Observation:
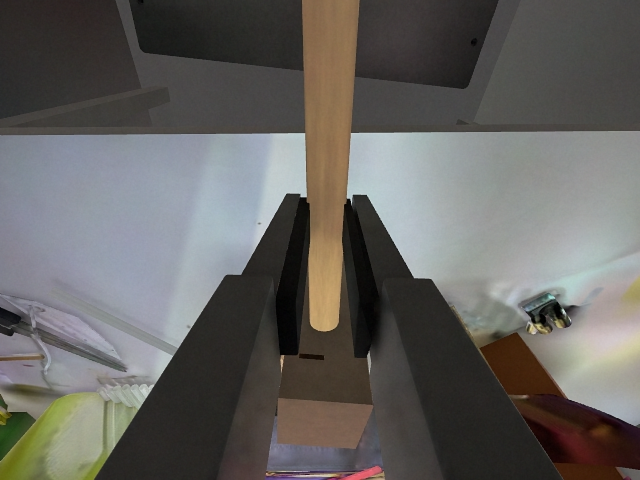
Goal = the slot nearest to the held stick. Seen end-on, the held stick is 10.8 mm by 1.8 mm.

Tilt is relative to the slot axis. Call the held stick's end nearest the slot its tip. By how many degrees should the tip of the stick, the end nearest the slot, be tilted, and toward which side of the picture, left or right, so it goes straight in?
5° to the left

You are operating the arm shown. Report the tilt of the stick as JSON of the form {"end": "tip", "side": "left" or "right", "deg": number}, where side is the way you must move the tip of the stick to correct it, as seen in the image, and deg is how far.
{"end": "tip", "side": "left", "deg": 5}

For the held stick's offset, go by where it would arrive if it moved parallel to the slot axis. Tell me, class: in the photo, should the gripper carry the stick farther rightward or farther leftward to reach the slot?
It should carry it farther leftward.

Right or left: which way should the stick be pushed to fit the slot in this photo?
It should be pushed to the left.

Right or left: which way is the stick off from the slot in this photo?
It's off to the right.

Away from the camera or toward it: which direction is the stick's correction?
Away from the camera.

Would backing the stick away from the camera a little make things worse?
No
